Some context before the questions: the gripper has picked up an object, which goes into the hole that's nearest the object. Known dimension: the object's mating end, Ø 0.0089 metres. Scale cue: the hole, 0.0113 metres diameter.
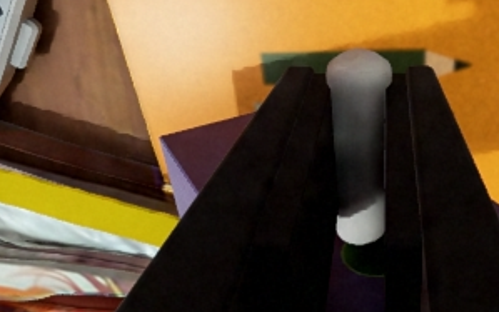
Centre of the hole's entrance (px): [376, 252]
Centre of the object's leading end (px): [360, 234]
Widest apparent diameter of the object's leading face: 48 px
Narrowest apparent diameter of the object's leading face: 31 px
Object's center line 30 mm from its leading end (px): [359, 69]
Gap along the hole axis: 2.8 mm
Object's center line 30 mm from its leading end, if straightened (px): [356, 67]
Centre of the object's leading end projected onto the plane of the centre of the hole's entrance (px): [361, 246]
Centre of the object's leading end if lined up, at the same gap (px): [376, 239]
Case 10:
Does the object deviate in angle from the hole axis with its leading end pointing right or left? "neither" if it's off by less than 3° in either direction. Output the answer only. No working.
neither
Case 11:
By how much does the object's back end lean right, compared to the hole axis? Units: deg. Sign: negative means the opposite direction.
1
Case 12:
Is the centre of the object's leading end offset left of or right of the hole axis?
Left
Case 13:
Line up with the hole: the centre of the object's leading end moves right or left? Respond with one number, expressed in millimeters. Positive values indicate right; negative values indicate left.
2.7
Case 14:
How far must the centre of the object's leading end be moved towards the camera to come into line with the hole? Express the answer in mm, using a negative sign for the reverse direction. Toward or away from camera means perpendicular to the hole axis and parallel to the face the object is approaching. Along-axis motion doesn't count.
1.5
